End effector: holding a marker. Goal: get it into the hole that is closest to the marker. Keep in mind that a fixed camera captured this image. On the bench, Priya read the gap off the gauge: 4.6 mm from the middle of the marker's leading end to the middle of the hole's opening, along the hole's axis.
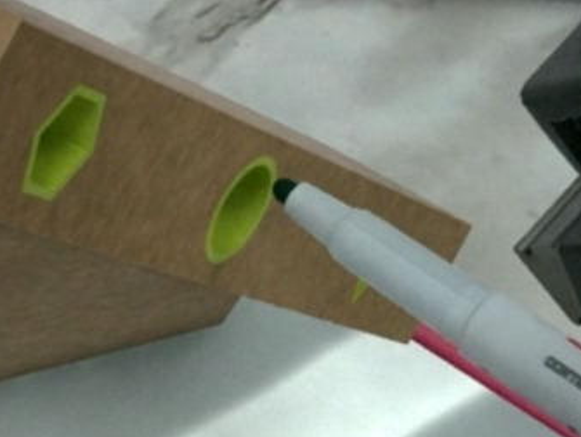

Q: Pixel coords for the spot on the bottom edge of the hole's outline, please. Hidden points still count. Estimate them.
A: [216, 253]
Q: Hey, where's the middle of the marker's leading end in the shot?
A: [274, 183]
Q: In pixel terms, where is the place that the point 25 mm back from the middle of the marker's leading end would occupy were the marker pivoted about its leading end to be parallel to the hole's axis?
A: [431, 271]
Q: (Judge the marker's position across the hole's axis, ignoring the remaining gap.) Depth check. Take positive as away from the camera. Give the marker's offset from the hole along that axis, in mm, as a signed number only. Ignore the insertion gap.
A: -6
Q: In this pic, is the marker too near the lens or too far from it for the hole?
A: Too near
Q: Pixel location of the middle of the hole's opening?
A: [241, 209]
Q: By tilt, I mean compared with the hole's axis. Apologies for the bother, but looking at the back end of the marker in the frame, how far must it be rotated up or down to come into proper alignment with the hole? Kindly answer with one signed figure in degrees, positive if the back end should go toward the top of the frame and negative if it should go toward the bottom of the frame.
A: +4°
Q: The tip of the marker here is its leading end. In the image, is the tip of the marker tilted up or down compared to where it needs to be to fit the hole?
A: up
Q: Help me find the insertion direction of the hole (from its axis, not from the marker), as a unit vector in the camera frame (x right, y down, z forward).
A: [-0.80, -0.46, 0.40]
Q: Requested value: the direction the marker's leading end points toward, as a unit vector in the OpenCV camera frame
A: [-0.74, -0.51, 0.44]
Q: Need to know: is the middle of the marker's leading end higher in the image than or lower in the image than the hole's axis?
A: higher
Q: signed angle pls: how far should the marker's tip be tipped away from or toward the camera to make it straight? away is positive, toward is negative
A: -3°
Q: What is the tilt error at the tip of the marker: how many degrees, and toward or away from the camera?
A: 3° away from the camera
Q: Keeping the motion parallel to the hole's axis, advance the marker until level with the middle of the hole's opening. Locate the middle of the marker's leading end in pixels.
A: [247, 168]
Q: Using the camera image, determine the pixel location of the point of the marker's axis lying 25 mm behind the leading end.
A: [420, 282]
